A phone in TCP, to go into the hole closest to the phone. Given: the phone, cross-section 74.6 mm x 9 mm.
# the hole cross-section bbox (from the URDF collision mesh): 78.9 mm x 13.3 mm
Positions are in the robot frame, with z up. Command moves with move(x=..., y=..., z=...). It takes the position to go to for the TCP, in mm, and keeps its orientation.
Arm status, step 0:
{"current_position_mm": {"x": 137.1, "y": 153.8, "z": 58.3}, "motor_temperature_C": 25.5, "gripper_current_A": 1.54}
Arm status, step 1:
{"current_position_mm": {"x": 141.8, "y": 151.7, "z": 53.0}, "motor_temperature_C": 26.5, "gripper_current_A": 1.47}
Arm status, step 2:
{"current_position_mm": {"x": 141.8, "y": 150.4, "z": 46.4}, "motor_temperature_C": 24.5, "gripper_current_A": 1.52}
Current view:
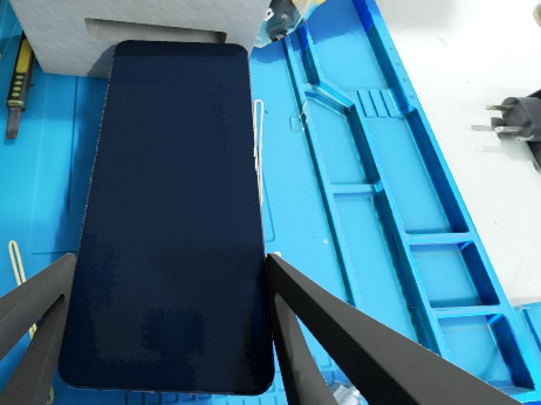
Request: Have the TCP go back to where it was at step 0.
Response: move(x=137.1, y=153.8, z=58.3)
